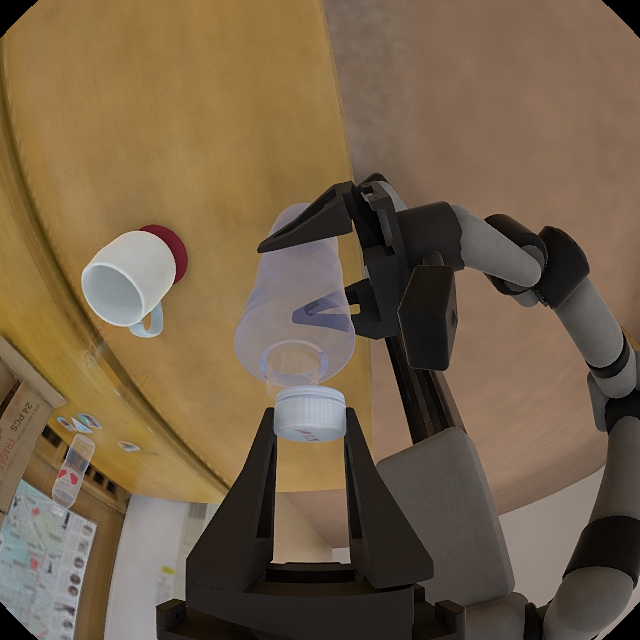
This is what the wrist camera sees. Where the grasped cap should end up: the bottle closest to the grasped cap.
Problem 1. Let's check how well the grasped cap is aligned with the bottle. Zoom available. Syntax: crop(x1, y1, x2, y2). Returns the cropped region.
crop(220, 300, 390, 470)
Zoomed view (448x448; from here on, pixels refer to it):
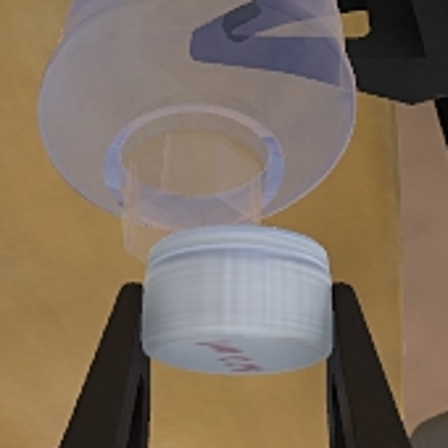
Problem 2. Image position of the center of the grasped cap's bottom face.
[238, 257]
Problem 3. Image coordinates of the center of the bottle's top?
[190, 237]
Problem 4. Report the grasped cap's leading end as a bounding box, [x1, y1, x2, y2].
[148, 223, 327, 285]
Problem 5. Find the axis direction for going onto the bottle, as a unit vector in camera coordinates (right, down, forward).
[-0.02, -0.60, 0.80]
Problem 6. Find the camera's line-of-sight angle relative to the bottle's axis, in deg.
51
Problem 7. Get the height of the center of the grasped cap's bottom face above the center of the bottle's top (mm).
7
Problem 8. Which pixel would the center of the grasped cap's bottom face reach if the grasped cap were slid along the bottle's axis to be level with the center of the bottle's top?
[238, 226]
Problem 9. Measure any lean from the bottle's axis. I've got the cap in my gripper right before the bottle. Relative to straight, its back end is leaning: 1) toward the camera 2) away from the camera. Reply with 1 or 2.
2
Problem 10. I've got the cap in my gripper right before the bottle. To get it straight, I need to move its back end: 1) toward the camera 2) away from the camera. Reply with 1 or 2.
1
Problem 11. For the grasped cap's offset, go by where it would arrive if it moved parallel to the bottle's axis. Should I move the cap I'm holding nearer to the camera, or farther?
I should move it farther.
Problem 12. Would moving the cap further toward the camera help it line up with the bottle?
No
